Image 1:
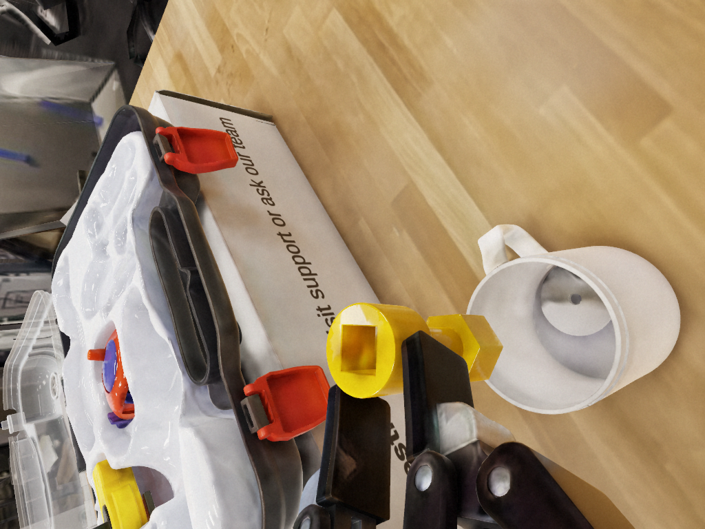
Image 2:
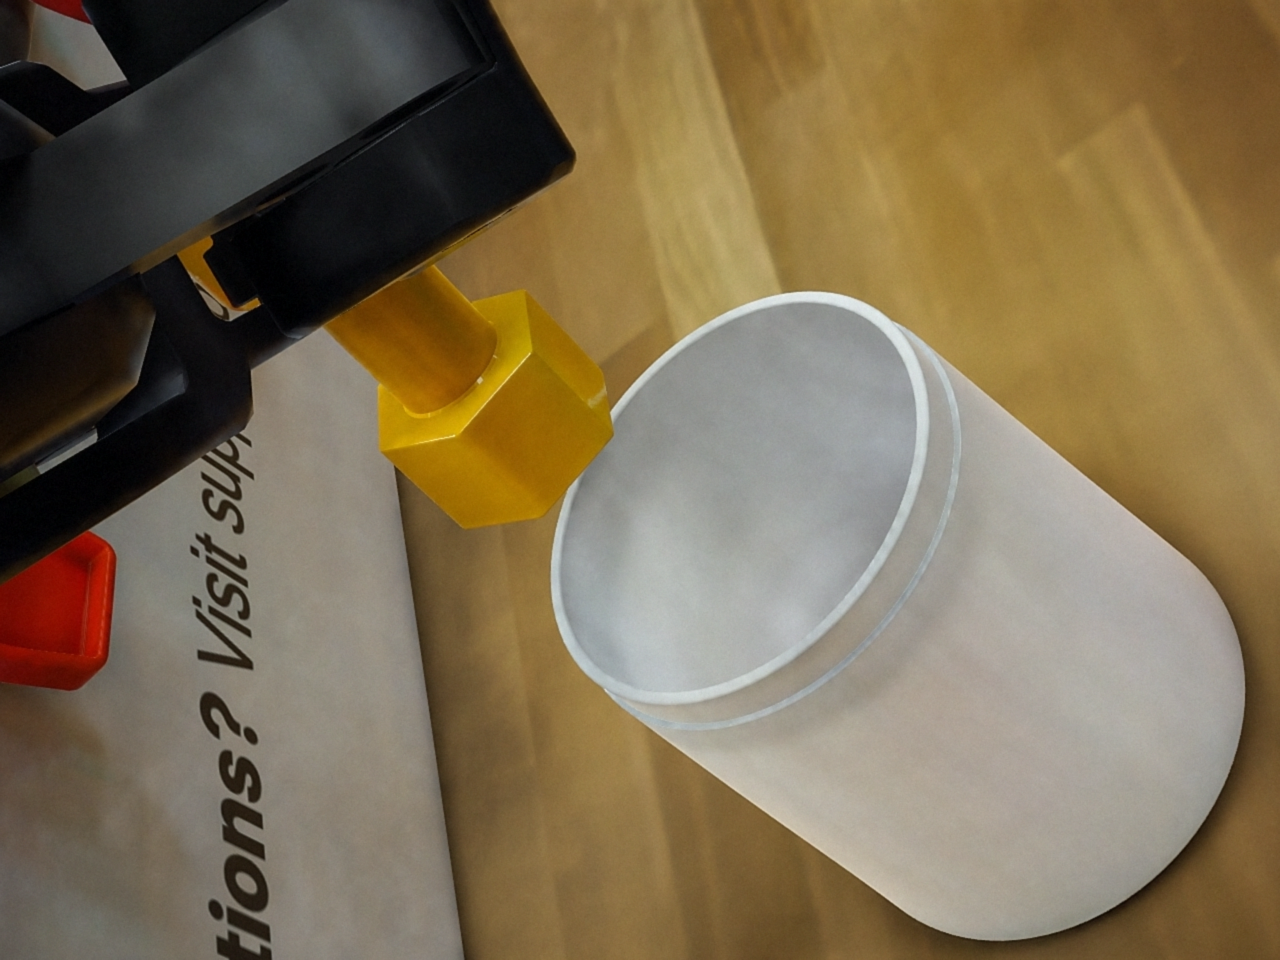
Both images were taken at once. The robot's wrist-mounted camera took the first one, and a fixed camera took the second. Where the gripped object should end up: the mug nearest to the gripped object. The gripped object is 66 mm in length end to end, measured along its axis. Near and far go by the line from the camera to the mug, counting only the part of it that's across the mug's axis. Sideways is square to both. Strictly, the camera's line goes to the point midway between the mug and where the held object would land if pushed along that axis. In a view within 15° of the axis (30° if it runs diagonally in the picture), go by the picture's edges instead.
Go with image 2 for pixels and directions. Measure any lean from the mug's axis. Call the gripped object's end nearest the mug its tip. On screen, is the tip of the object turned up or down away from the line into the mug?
down
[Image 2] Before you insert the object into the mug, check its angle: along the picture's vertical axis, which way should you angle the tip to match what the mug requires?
Up
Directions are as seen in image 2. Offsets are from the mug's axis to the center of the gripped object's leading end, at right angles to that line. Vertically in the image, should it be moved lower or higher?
Higher
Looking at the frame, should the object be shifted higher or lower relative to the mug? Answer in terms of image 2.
Higher
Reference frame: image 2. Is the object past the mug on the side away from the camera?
Yes
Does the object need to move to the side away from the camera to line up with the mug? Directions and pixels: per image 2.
No
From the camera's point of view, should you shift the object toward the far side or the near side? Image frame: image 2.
The near side
